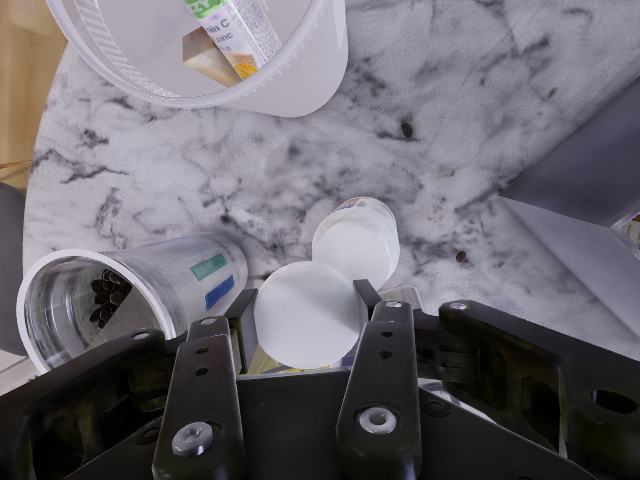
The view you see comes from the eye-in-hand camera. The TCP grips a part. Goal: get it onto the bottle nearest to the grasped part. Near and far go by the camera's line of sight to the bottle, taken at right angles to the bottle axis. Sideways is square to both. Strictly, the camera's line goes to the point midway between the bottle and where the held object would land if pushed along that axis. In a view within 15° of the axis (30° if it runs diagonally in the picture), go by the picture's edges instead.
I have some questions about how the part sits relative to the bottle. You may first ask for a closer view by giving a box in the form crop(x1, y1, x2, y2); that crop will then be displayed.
crop(210, 190, 410, 390)
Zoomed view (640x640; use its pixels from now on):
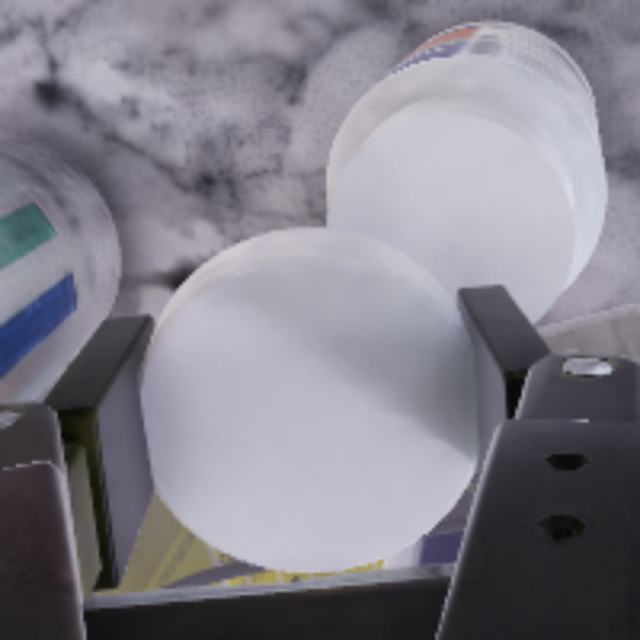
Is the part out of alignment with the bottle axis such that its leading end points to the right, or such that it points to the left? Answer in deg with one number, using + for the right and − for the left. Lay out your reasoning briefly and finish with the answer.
Leading end at [312, 383]
10 mm back along its center line: [310, 419]
If it were straight, that would be at [293, 417]
The difference has a component of 16.3 px to the right
At about 7.61 px/mm, that's 16.3 / 7.61 = 2.1 mm
Its rear end leans asin(2.1 / 10) = 12° that way, so its leading end points to the left
So: -12
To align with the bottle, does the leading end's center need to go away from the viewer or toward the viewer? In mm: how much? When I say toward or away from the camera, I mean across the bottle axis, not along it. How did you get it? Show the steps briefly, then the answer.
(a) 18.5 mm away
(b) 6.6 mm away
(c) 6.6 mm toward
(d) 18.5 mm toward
Leading end at [312, 383], bottle at [447, 236]
Gap along the axis ≈ 29.4 mm
Pushed straight on, it lands at [353, 306]
Its miss has a component of 103.4 px away from the viewer
Scale that way ≈ 5.6 px/mm
Offset = 103.4 / 5.6 = 18.5 mm
So: d
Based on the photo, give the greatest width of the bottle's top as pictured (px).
251 px
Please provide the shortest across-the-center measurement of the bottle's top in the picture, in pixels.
232 px
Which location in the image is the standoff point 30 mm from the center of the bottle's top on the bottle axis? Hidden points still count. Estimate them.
[423, 304]
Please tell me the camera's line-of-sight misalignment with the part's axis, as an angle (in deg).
27°
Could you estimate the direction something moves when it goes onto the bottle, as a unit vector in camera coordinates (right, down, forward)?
[0.20, -0.23, 0.95]
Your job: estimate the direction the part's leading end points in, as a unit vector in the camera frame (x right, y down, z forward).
[-0.02, -0.25, 0.97]
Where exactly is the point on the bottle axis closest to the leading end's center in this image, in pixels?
[424, 302]
